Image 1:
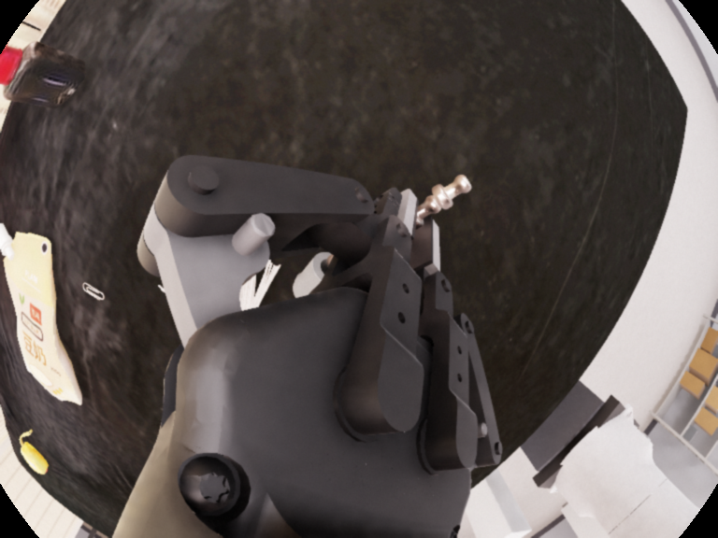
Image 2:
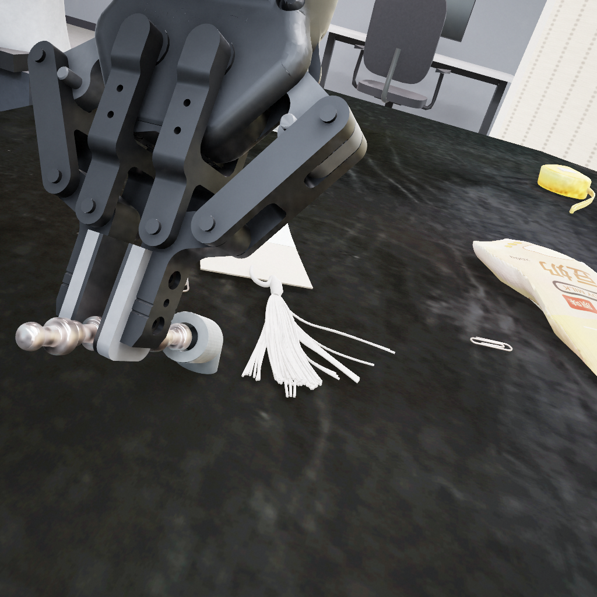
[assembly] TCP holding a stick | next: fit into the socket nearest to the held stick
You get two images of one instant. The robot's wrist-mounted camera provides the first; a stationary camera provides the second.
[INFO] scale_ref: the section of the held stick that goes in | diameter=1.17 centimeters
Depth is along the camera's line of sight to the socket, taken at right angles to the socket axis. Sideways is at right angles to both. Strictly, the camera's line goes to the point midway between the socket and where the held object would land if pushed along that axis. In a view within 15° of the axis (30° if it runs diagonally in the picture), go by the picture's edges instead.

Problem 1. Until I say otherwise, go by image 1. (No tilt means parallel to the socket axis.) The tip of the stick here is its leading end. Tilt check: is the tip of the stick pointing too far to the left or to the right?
left
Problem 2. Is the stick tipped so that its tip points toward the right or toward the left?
Its tip points toward the left.
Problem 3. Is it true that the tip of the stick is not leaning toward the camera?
No
